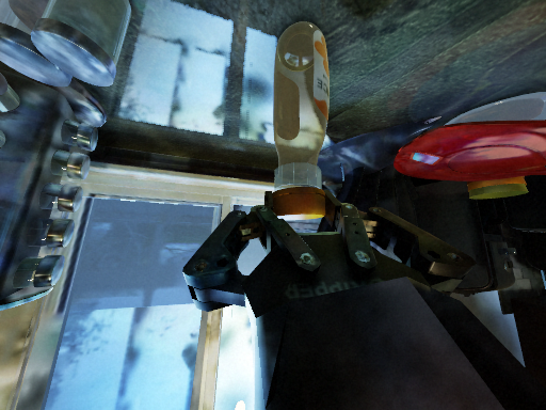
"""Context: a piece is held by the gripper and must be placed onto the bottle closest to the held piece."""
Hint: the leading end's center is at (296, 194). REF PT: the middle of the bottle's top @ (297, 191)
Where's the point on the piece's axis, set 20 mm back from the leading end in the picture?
(297, 214)

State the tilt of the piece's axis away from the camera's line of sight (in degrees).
75.0°

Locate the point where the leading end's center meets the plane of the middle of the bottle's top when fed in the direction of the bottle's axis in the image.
(296, 191)

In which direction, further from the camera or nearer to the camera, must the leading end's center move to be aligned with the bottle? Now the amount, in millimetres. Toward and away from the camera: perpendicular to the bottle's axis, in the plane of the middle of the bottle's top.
Can't tell exactly from this view: probably between 13.0 mm nearer and 4.0 mm further. A closer look or another angle would help.

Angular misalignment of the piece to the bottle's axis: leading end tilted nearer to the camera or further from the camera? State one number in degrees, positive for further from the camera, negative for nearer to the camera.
+0.4
